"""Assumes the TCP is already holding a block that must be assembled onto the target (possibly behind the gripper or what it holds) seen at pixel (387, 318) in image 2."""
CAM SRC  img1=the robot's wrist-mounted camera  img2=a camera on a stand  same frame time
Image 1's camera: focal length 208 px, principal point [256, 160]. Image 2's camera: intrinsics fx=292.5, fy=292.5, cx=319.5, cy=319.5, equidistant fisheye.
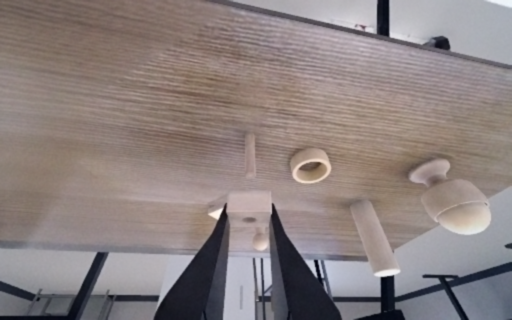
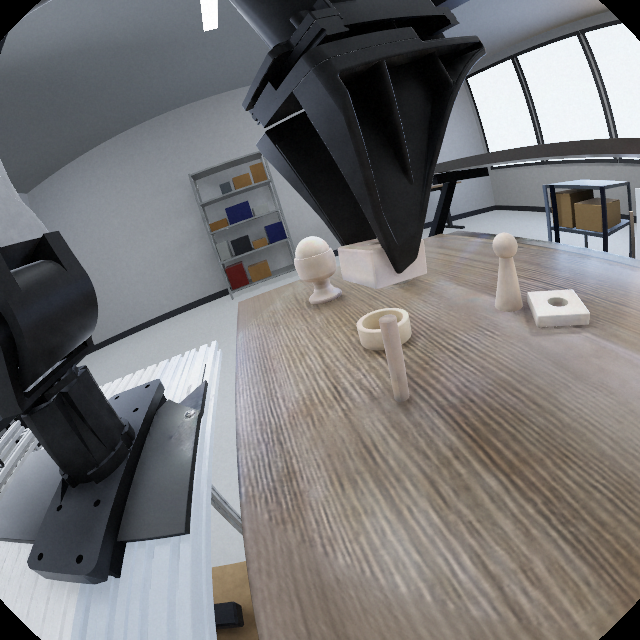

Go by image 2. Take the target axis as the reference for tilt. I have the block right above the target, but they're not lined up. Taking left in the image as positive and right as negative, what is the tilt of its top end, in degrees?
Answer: -5.3°
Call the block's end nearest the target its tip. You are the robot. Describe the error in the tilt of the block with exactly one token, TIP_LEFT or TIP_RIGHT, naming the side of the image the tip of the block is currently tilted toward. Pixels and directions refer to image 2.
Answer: TIP_LEFT
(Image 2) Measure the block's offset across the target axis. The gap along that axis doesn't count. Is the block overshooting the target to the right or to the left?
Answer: right
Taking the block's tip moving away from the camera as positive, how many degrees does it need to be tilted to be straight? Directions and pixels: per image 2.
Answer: 2.6°
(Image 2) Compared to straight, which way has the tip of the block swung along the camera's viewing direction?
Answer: Toward the camera
